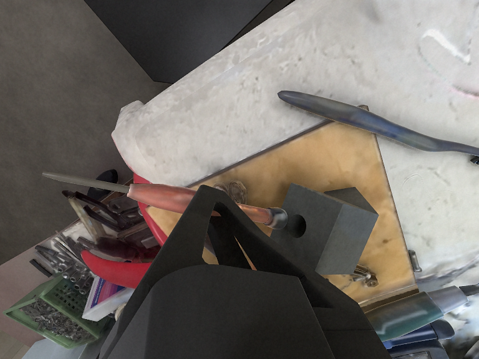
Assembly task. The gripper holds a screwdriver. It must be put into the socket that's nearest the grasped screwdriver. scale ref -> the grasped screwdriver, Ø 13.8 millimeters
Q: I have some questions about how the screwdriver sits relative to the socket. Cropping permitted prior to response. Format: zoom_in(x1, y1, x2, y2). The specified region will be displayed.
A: zoom_in(230, 160, 330, 260)
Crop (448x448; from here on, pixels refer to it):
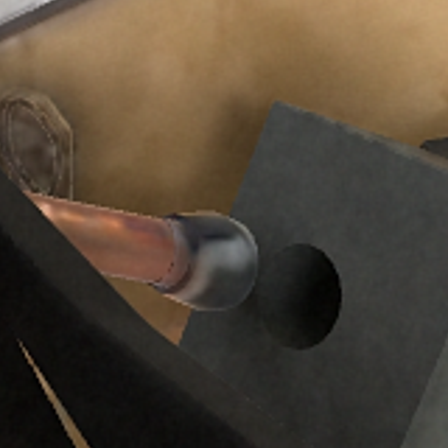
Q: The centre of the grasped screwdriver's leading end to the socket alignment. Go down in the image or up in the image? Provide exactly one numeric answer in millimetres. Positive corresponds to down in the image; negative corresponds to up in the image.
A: 2.5
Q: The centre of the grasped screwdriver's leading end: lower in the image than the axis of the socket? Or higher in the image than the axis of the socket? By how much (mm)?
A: 2.5 mm higher
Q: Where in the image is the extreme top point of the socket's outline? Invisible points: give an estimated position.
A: (305,243)
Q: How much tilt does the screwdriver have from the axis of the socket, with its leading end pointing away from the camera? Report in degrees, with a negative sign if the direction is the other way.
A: -1.1
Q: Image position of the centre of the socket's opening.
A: (298,295)
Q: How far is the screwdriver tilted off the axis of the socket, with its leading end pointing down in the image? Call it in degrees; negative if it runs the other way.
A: 0.0
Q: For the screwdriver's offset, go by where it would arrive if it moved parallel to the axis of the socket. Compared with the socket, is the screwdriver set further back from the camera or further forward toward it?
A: Further back
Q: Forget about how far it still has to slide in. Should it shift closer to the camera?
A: Yes
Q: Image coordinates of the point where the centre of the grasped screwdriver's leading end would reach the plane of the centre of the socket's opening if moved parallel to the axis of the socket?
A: (253,269)
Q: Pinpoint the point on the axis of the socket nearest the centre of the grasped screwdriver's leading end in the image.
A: (278,292)
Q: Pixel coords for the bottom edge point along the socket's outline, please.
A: (290,349)
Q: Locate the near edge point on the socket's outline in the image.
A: (341,304)
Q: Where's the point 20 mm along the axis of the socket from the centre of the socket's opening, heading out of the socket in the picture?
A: (194,277)
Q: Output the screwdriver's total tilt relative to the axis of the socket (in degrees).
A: 1.1
